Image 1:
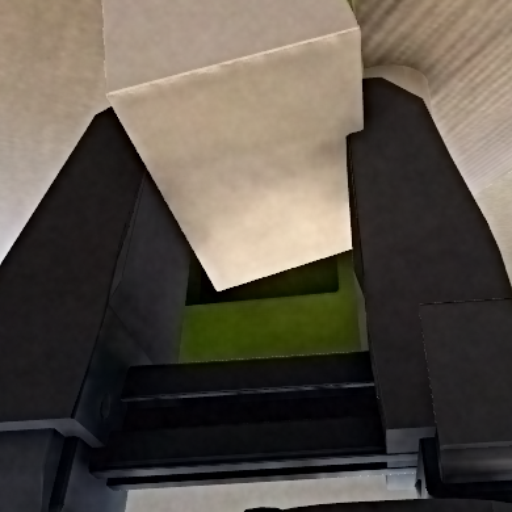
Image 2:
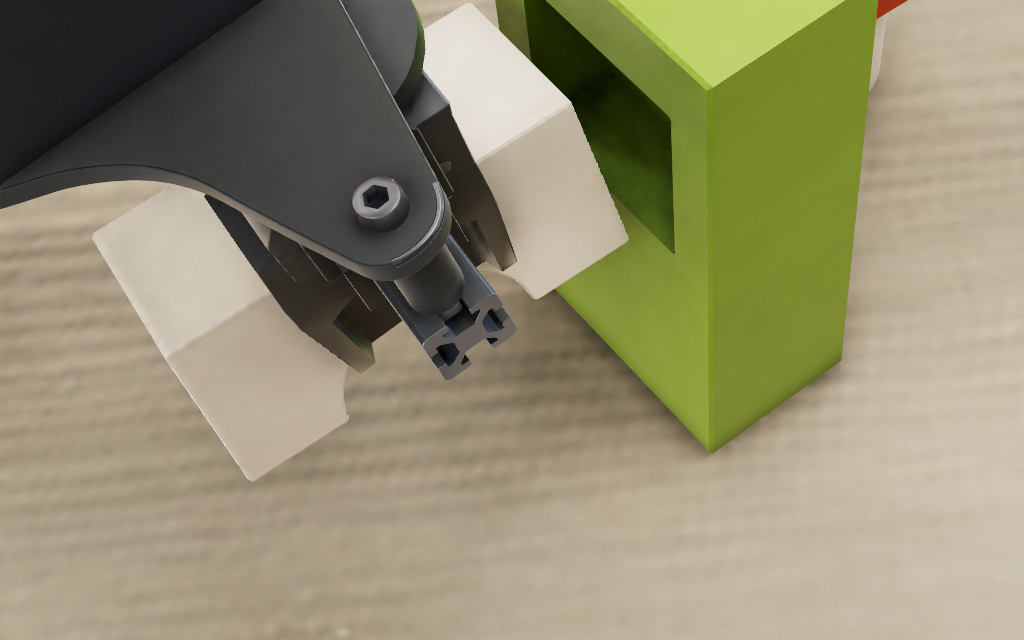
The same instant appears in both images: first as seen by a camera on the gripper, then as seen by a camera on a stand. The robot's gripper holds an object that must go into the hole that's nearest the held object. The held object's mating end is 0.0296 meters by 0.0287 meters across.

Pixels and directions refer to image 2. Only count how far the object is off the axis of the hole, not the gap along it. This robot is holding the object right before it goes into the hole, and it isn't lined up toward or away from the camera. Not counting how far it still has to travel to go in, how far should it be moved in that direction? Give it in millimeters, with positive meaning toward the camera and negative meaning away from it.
+4.0 mm

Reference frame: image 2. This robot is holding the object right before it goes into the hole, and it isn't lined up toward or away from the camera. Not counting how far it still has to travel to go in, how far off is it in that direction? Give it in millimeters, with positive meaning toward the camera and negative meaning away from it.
-4.0 mm

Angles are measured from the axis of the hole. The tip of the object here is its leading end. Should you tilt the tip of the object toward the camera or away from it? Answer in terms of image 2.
away

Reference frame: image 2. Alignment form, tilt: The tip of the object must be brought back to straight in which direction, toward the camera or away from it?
The tip must be brought back 8.0° away from the camera.

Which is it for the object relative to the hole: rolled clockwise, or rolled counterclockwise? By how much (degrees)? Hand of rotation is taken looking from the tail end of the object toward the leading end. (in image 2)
13.7° counterclockwise

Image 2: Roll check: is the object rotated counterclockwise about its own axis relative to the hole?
yes

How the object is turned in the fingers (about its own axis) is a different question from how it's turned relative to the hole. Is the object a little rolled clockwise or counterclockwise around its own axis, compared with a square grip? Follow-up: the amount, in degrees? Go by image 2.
13.7° counterclockwise
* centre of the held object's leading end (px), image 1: (277, 201)
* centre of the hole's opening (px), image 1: (257, 217)
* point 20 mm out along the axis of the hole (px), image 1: (231, 182)
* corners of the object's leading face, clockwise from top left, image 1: (196, 162), (326, 124), (369, 246), (217, 294)
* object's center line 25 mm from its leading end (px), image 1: (259, 136)
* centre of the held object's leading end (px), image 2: (552, 119)
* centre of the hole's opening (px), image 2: (599, 119)
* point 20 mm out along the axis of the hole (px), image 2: (484, 194)
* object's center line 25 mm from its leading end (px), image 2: (404, 213)
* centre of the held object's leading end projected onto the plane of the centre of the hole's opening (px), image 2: (577, 103)
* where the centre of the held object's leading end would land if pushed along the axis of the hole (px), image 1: (281, 208)

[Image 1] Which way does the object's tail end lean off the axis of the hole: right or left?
right
